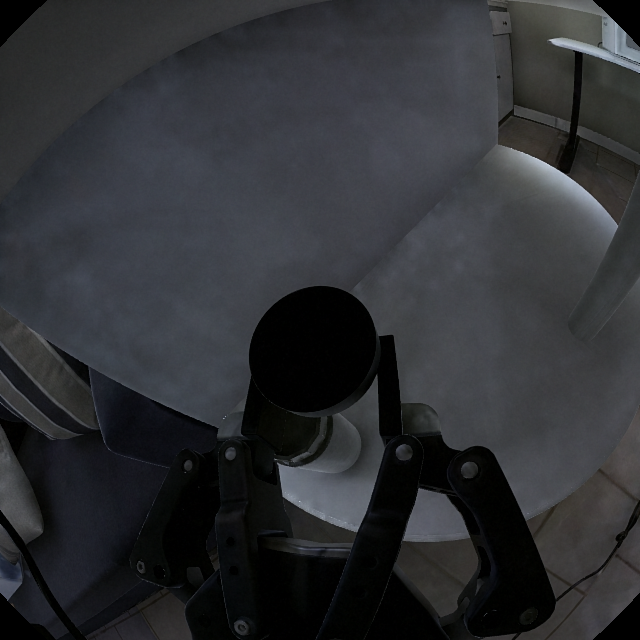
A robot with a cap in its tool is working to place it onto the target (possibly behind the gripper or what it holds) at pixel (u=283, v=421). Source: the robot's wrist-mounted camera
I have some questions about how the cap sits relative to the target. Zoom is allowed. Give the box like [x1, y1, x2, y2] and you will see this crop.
[170, 190, 500, 520]
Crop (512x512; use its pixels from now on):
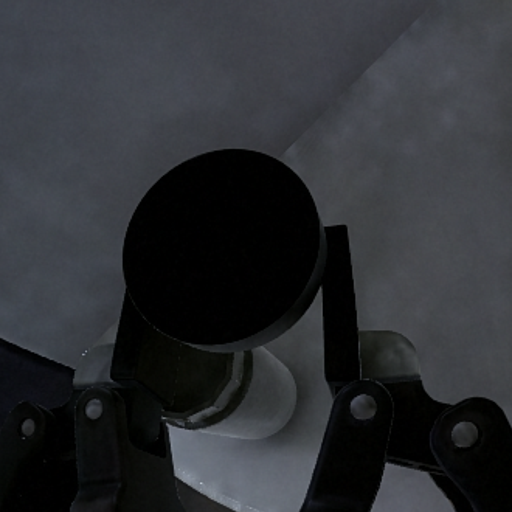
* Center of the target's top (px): (176, 359)
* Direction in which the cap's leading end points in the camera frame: [0.31, 0.45, 0.84]
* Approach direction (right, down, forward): [0.32, 0.52, 0.79]
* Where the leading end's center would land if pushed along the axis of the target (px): (270, 308)
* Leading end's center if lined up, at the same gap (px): (110, 323)
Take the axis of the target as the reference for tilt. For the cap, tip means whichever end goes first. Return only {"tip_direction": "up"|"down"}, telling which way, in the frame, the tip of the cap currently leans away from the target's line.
{"tip_direction": "up"}
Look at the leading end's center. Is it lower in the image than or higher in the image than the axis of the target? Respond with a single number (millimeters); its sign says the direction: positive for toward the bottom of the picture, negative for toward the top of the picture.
-14.1
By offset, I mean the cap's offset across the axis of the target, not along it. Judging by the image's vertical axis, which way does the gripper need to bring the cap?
Down
